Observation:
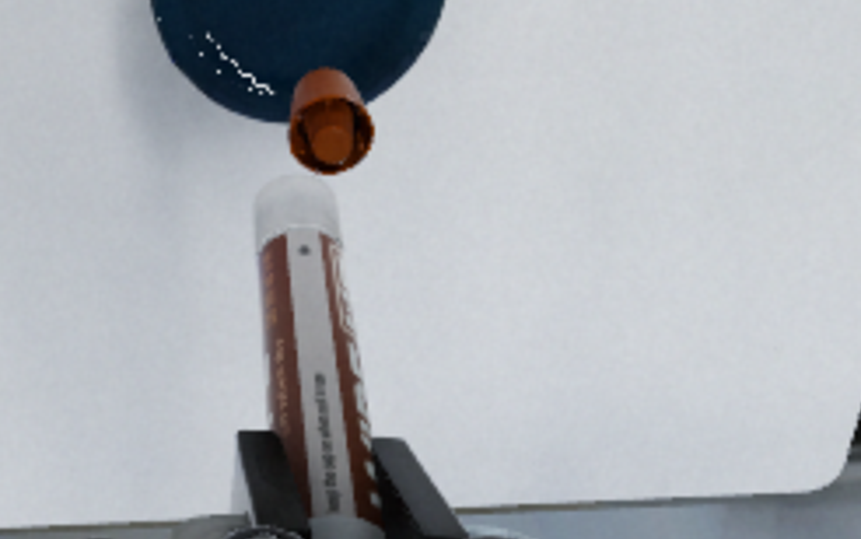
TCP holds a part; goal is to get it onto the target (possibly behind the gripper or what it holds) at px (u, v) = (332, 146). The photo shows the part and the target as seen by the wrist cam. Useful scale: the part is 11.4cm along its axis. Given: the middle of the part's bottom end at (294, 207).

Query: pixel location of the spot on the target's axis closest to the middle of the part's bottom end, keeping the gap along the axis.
(336, 166)
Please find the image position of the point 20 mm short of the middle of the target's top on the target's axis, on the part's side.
(340, 187)
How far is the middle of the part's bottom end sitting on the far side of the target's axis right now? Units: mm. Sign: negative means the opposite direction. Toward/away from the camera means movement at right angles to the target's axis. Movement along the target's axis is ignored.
8
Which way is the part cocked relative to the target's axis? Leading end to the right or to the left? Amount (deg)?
0.2° left
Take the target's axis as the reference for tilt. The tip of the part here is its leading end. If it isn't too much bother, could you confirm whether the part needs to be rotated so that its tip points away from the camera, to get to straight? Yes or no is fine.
Yes
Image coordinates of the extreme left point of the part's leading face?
(252, 213)
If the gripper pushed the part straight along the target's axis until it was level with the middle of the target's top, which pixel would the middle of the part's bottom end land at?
(292, 186)
